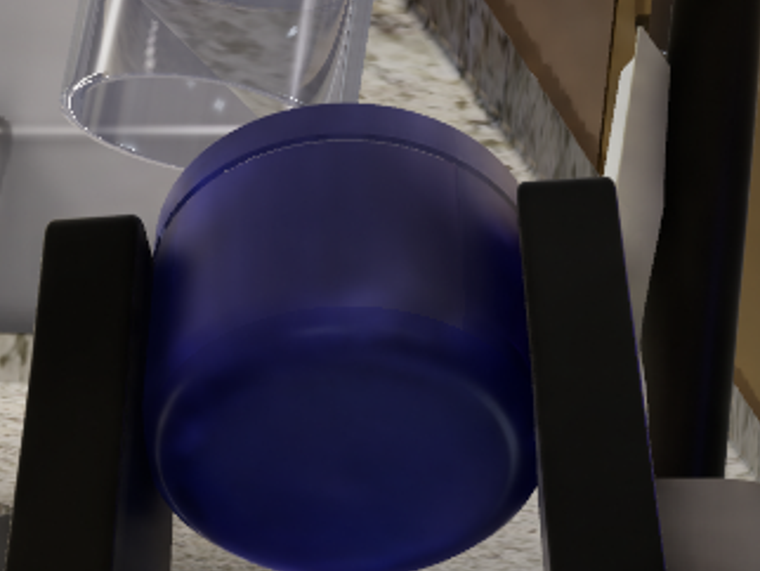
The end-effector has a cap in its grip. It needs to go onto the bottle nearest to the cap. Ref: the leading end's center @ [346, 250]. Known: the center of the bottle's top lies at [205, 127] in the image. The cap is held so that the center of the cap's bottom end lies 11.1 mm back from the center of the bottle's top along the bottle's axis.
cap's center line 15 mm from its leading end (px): [347, 384]
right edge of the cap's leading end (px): [533, 270]
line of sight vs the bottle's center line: 70.2 degrees
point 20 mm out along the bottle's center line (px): [165, 352]
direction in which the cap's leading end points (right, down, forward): [-0.02, -0.66, 0.75]
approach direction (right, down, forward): [0.13, -0.94, 0.31]
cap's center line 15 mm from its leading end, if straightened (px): [320, 431]
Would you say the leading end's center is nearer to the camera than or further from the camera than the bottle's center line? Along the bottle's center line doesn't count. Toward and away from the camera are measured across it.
nearer
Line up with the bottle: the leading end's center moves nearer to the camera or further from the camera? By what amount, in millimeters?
7.5 mm further
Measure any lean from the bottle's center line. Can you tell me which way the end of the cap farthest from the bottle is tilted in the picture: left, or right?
Right
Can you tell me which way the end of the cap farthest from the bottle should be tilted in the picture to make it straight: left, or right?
Left
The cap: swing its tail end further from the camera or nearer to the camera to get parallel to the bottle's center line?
further
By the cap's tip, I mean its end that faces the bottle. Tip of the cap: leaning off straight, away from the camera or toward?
Away
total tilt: 31.6 degrees
